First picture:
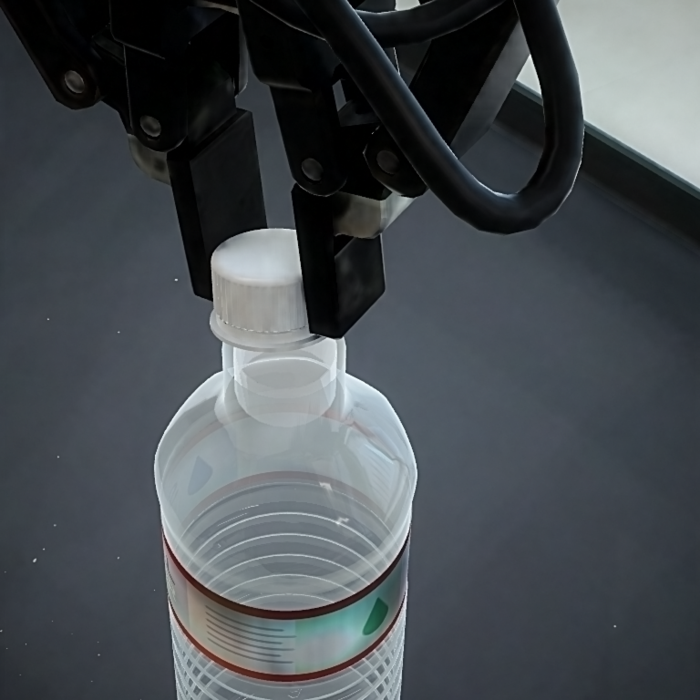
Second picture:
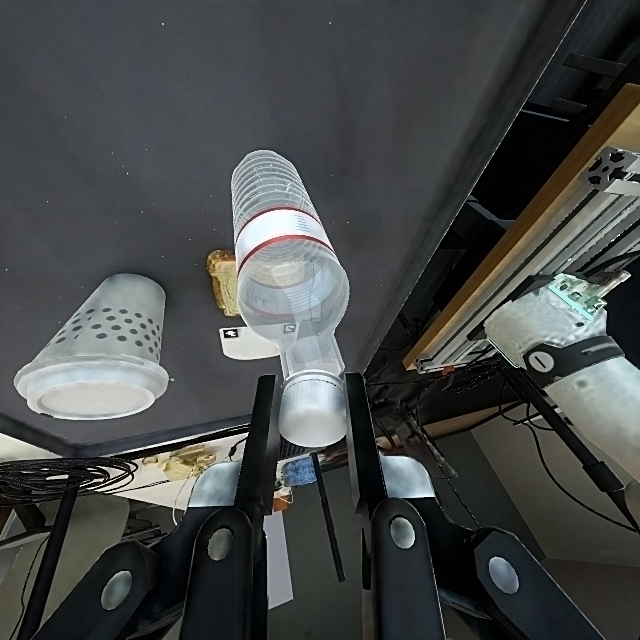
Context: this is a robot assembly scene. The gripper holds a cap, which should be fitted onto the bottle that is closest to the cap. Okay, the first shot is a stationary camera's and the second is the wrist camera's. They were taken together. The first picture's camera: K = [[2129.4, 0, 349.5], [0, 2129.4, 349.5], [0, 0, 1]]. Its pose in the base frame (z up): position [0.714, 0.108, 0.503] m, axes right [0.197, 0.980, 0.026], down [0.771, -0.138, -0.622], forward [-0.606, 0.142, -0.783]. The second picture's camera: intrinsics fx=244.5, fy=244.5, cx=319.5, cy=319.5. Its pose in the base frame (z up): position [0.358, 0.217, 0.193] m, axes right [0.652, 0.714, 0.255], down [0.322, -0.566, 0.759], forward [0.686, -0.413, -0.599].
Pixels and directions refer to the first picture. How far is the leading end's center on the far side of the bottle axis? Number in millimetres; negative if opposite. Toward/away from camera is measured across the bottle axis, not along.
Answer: 1.7
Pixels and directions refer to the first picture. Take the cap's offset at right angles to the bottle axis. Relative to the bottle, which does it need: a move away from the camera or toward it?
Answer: toward
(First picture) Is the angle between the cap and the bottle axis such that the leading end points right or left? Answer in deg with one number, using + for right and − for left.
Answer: 2
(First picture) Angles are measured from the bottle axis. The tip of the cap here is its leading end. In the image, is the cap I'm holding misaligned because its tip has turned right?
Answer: Yes
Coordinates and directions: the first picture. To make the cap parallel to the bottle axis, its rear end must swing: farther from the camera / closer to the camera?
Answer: Closer
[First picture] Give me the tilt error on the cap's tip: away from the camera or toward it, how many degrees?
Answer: Toward the camera, 22°
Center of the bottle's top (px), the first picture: (285, 348)
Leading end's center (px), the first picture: (274, 322)
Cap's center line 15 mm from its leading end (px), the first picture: (271, 259)
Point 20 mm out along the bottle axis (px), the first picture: (285, 287)
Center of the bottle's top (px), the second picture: (316, 376)
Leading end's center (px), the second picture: (313, 392)
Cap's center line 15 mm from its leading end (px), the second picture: (313, 426)
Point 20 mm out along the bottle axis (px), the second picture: (329, 424)
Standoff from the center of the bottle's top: 6.5 mm
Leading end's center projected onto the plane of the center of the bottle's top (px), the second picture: (310, 377)
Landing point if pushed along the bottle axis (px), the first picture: (275, 341)
